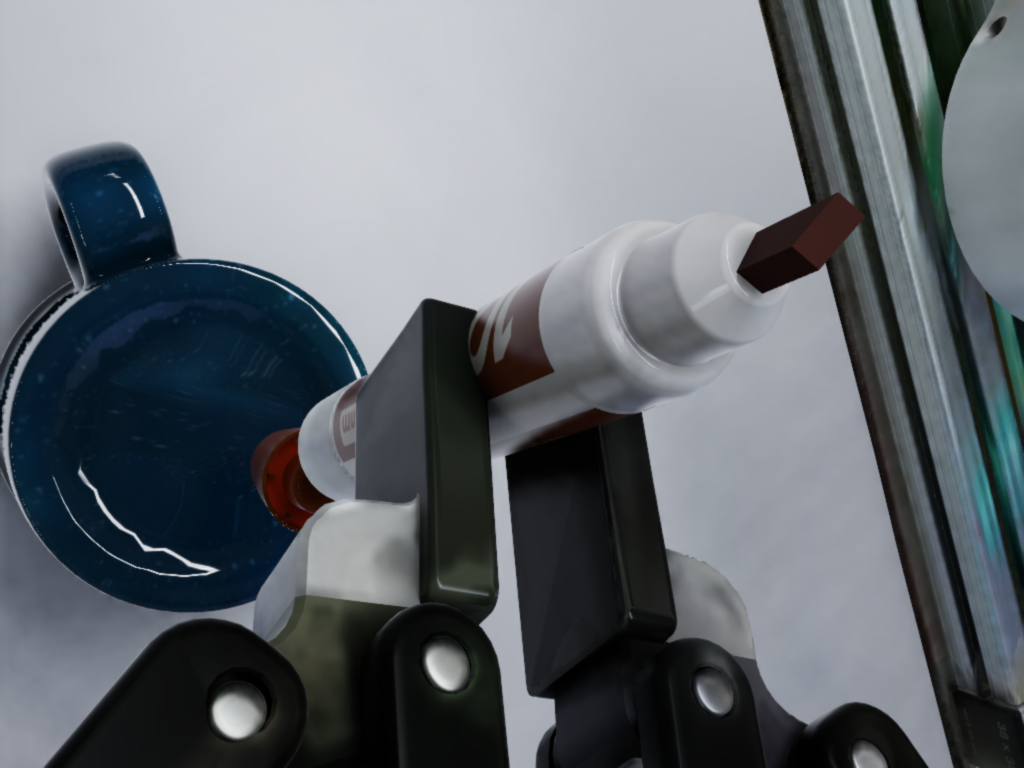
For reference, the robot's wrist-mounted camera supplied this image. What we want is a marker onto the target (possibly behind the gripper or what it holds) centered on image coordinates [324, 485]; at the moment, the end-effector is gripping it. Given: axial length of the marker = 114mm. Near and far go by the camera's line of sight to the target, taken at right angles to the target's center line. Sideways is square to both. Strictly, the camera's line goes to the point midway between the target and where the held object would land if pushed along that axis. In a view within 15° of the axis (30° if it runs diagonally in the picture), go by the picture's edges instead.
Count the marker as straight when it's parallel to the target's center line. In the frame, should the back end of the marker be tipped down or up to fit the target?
down
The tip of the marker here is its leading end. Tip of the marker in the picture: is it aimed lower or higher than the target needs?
lower
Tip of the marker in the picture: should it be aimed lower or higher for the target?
higher
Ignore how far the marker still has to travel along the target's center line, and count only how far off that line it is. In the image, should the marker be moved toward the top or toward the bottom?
Bottom
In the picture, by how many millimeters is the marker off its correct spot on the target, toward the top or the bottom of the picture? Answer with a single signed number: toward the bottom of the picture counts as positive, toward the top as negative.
-7.3 mm
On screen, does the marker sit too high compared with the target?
Yes
